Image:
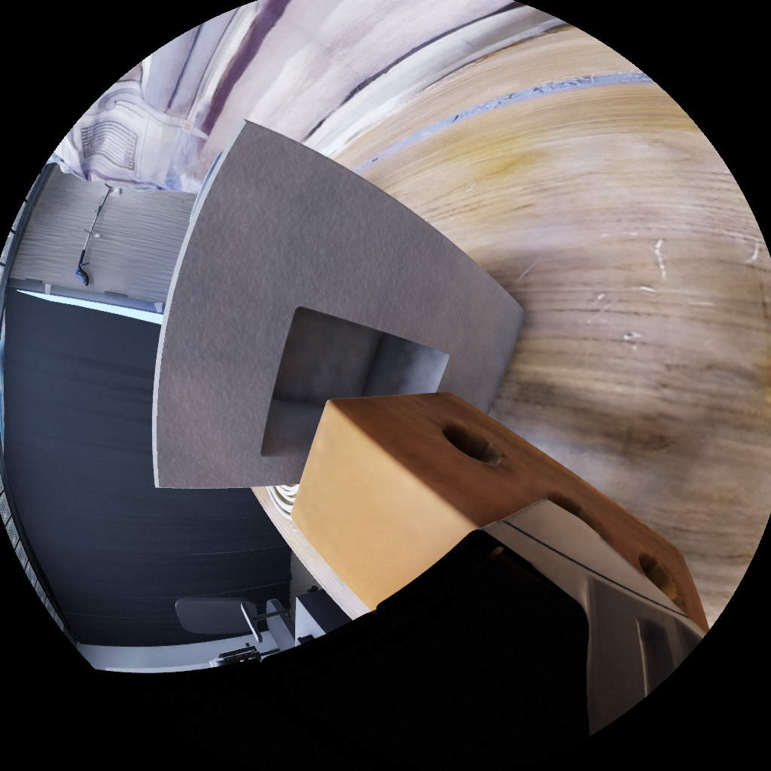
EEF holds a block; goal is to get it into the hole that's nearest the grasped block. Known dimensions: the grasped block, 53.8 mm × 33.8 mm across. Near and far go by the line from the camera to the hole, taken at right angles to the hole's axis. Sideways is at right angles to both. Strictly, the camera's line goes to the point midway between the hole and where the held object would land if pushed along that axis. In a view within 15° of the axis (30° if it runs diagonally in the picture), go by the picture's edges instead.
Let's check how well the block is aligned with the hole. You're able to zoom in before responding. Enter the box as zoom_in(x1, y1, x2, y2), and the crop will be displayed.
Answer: zoom_in(170, 210, 520, 560)
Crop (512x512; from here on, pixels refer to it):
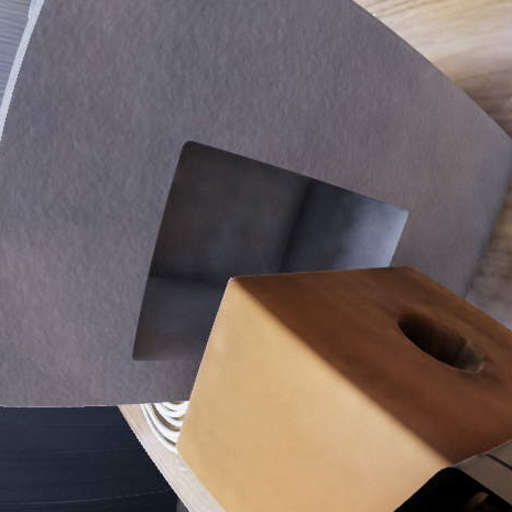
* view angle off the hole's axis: 44°
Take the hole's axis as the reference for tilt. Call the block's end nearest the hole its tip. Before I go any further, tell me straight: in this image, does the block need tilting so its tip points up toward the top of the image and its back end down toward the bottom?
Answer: No
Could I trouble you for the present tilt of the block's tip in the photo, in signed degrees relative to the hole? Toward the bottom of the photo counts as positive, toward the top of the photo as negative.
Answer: -2°
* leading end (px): (308, 344)
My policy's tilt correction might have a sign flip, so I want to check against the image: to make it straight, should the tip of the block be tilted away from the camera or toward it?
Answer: The tip should be tilted away from the camera.
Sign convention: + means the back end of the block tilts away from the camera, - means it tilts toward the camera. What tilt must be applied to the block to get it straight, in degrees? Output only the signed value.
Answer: -13
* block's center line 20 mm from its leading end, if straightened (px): (383, 405)
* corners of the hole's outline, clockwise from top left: (185, 139), (409, 211), (354, 350), (131, 360)
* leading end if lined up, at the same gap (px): (321, 294)
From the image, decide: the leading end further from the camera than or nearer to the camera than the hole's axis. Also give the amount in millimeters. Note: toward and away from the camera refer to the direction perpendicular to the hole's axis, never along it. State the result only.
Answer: 5.8 mm further
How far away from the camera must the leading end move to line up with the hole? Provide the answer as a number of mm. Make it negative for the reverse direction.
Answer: -5.8
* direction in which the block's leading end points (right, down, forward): [-0.69, -0.49, 0.54]
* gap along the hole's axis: 9.2 mm
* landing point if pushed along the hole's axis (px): (281, 321)
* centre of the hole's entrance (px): (292, 274)
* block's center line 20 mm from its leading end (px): (388, 411)
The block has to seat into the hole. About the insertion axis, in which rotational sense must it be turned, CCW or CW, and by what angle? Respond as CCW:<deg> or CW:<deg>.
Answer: CW:3
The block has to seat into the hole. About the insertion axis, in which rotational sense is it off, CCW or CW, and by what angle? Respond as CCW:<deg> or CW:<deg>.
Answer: CCW:3
